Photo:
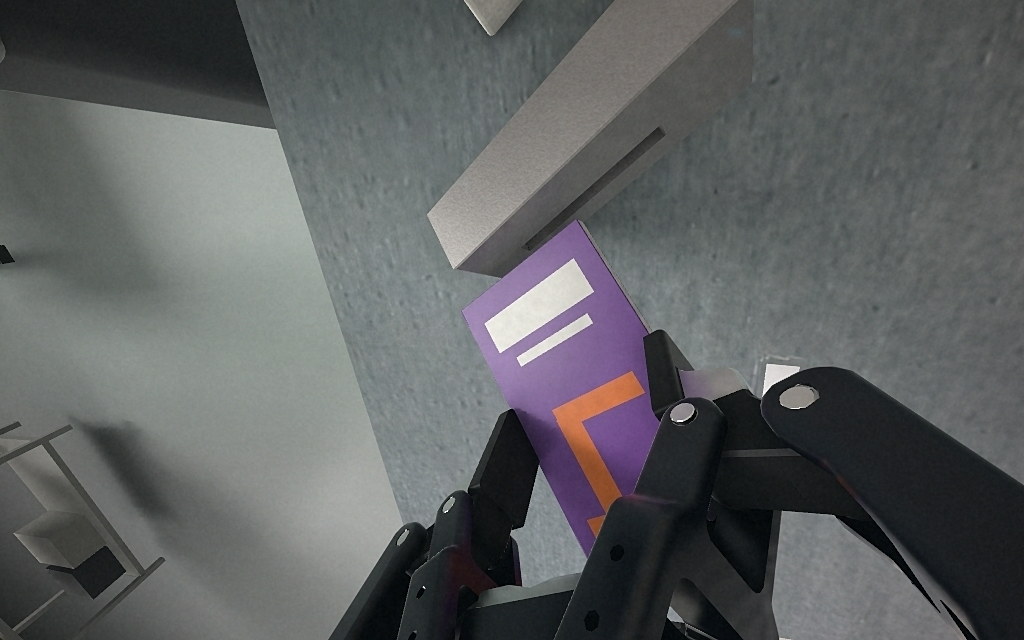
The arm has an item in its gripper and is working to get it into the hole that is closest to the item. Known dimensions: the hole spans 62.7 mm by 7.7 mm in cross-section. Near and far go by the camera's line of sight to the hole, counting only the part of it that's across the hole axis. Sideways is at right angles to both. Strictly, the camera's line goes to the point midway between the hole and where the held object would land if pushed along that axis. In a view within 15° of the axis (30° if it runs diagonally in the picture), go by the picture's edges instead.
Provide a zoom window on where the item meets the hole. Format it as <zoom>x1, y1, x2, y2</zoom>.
<zoom>340, 20, 940, 620</zoom>
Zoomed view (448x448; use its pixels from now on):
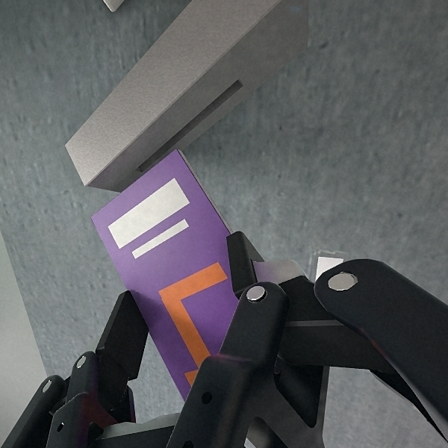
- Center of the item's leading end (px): (131, 186)
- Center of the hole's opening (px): (184, 131)
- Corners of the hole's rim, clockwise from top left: (134, 170), (239, 77), (243, 85), (142, 172)
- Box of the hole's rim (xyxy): [134, 77, 243, 172]
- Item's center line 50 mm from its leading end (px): (179, 271)
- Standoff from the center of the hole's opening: 8 mm
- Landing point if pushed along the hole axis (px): (125, 175)

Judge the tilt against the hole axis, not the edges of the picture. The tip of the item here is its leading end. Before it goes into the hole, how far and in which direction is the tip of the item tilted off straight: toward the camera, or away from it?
6° toward the camera

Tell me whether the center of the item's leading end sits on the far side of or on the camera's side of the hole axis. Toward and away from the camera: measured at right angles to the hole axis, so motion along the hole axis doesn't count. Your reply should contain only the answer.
Far side

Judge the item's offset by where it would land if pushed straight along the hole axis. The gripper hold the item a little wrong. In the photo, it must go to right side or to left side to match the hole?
Right side

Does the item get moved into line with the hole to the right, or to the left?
right
